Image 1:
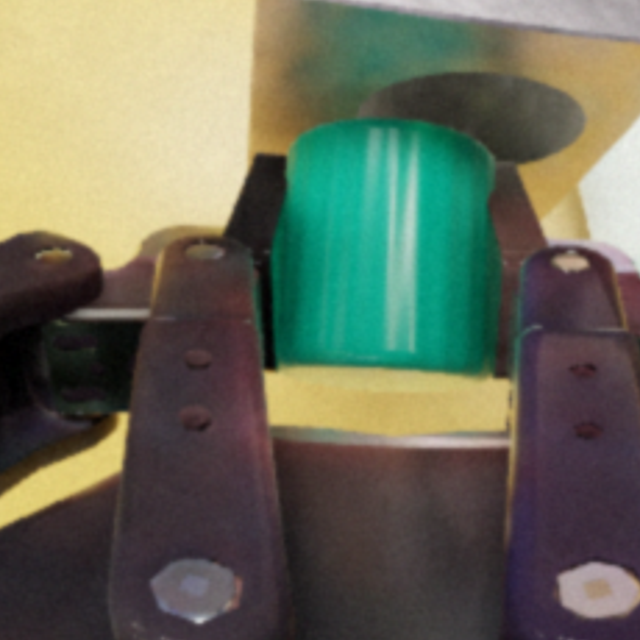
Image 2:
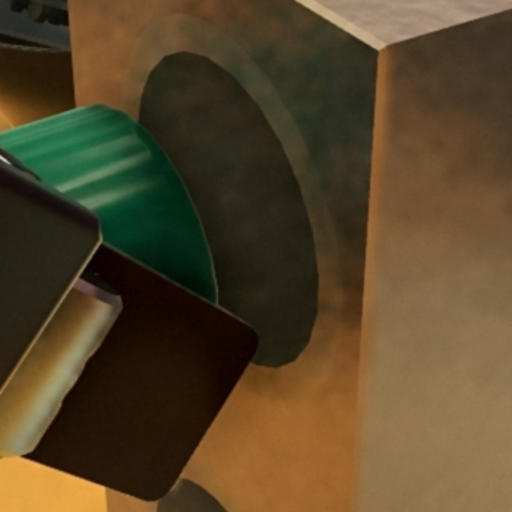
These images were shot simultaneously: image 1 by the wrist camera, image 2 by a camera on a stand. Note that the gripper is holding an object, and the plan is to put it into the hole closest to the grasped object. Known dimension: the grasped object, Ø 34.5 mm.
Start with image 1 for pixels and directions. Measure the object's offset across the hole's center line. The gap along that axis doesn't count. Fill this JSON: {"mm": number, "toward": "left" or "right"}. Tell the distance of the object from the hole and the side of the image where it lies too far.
{"mm": 13, "toward": "left"}
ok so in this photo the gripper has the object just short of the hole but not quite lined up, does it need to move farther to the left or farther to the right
farther to the right
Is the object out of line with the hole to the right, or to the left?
left
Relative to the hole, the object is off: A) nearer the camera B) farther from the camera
B
